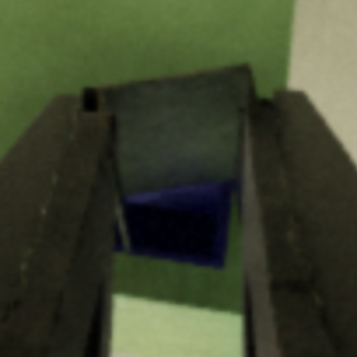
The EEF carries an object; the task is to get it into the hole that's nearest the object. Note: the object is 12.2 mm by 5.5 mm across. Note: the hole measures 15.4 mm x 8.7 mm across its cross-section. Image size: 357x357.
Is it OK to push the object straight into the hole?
No. Twist the object 17° clockwise, as seen from its rear end. Shift the object 4.0 mm left and 1.7 mm toward the top of the picture. Then push it straight in.
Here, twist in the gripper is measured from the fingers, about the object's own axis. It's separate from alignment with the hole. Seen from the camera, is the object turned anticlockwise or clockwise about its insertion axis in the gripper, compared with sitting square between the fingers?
Anticlockwise
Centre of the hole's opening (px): [144, 201]
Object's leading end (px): [182, 211]
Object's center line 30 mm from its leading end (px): [179, 124]
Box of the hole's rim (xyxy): [63, 147, 222, 259]
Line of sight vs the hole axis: 13°
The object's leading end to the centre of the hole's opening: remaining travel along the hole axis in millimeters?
Can't tell exactly when looking along the axis: roughly 0 to 7 mm. A side view would settle it.
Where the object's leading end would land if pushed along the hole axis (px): [182, 219]
